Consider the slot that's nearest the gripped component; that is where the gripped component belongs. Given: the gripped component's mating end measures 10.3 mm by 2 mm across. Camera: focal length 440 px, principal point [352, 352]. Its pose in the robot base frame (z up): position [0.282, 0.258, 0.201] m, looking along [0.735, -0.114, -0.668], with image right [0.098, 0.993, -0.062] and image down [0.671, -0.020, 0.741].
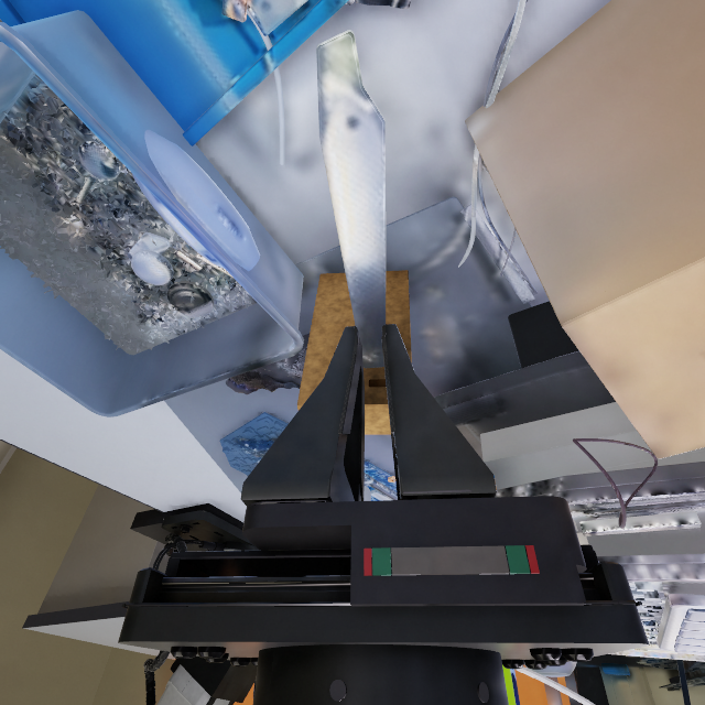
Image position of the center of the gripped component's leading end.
[374, 366]

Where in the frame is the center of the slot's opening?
[382, 383]

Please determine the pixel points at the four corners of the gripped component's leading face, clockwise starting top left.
[363, 365], [385, 363], [386, 367], [363, 369]

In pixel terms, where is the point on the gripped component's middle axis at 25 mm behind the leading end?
[371, 327]

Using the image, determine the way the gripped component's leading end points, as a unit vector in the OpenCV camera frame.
[0.09, 0.60, 0.79]

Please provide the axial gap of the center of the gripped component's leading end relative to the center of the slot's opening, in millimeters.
13.7

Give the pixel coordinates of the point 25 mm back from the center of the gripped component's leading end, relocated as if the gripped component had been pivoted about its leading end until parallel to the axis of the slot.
[370, 322]

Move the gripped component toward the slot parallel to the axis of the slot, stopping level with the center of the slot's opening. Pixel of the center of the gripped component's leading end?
[376, 386]

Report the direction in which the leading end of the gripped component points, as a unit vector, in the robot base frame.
[1.00, -0.02, -0.09]

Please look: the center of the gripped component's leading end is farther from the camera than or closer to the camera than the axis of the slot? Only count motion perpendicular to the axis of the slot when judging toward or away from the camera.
closer

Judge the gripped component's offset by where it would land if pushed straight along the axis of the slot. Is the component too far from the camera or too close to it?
Too close to the camera, by 1.8 mm.

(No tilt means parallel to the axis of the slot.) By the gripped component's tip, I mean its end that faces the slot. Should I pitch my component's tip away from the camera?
No.

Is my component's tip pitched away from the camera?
Yes.

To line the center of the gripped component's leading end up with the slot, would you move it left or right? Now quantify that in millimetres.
2.9 mm right

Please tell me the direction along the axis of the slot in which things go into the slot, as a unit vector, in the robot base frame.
[1.00, 0.00, 0.00]

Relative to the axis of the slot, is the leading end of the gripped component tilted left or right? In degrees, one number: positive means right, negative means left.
-0.5

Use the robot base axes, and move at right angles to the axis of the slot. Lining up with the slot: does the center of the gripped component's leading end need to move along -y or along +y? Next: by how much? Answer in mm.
2.8 mm +y

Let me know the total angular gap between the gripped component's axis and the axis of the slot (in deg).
5.2
